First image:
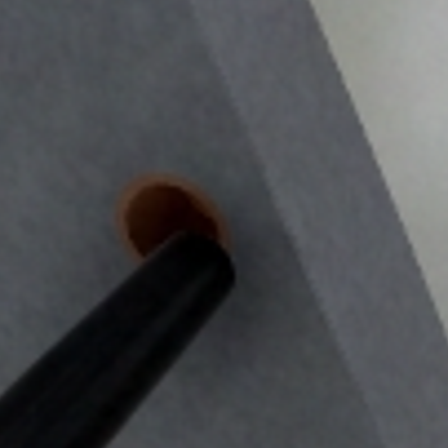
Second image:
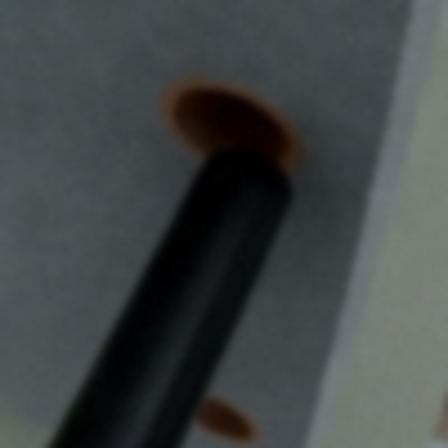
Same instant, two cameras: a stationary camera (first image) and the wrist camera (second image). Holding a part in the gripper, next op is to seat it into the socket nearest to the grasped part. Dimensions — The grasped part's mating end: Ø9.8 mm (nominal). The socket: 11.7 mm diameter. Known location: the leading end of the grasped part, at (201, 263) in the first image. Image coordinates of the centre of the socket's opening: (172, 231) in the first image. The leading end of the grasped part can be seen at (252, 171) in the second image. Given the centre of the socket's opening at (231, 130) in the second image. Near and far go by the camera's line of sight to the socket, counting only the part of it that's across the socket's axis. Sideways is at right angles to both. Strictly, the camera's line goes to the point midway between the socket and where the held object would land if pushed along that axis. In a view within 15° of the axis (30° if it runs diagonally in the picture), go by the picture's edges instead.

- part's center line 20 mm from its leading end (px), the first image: (109, 363)
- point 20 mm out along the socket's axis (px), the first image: (79, 325)
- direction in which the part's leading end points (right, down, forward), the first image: [0.49, -0.41, 0.77]
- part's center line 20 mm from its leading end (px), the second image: (170, 337)
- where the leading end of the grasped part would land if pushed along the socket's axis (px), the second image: (255, 163)
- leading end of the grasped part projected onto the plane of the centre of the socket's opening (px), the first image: (205, 259)

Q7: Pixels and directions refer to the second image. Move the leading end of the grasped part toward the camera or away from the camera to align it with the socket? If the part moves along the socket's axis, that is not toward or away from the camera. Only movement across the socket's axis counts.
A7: toward
